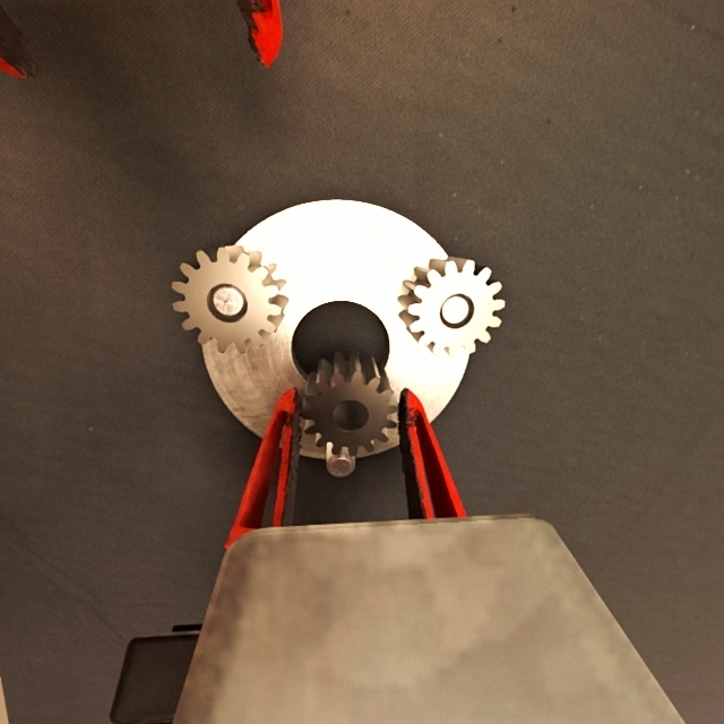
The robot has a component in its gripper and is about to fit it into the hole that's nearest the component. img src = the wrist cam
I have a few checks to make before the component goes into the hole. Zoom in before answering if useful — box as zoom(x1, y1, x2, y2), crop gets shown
zoom(170, 220, 430, 480)
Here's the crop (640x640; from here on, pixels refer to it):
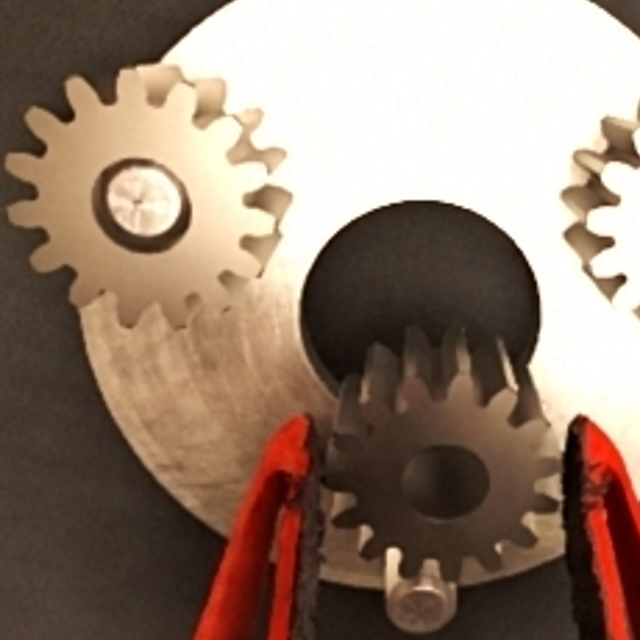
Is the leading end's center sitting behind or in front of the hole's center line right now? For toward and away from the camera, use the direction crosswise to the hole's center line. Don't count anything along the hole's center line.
behind
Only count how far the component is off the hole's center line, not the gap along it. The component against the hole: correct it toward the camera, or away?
toward the camera
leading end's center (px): (440, 419)
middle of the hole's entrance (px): (422, 319)
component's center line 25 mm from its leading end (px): (444, 482)
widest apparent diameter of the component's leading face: 207 px
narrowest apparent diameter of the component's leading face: 186 px
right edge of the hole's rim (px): (542, 306)
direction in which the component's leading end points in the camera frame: [-0.07, -0.36, 0.93]
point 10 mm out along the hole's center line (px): (424, 335)
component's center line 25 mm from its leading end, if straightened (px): (447, 482)
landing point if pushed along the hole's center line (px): (437, 397)
